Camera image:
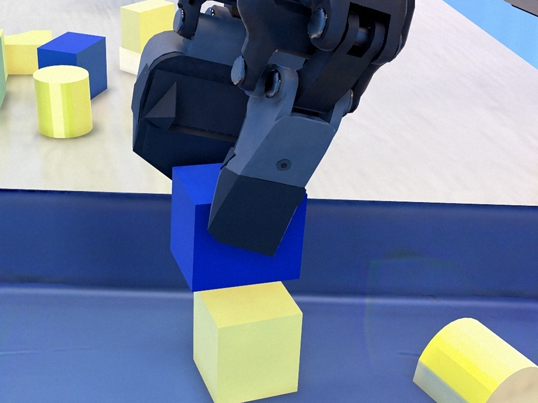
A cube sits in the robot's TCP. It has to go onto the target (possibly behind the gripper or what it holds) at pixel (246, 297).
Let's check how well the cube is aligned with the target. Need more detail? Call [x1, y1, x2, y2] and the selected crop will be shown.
[100, 150, 350, 400]
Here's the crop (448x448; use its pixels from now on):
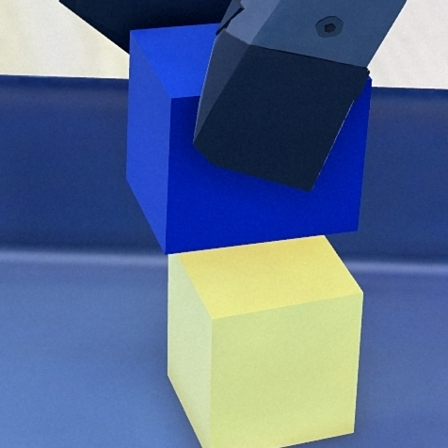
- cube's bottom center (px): (239, 204)
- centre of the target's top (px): (263, 264)
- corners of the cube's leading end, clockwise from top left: (126, 178), (306, 158), (357, 230), (165, 254)
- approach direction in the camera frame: [-0.04, 0.89, 0.45]
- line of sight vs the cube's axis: 60°
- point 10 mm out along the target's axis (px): (265, 216)
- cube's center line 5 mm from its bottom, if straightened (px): (240, 180)
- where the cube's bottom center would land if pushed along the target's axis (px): (238, 252)
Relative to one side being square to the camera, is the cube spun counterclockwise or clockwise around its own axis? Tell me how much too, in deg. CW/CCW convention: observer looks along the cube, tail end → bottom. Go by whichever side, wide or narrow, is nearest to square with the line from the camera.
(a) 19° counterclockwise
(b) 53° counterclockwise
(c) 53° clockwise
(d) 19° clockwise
a
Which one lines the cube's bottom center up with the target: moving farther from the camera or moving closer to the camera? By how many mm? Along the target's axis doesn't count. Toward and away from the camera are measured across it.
3.6 mm closer
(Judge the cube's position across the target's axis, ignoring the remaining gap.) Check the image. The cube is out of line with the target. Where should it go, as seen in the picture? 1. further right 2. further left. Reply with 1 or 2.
1
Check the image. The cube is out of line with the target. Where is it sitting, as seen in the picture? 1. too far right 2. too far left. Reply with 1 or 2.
2
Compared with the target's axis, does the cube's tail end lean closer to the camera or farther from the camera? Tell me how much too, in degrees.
0°
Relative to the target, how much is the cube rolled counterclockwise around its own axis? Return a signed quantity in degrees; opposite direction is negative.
-1
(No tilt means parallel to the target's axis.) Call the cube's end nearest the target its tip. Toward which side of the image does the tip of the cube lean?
Left
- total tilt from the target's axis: 2°
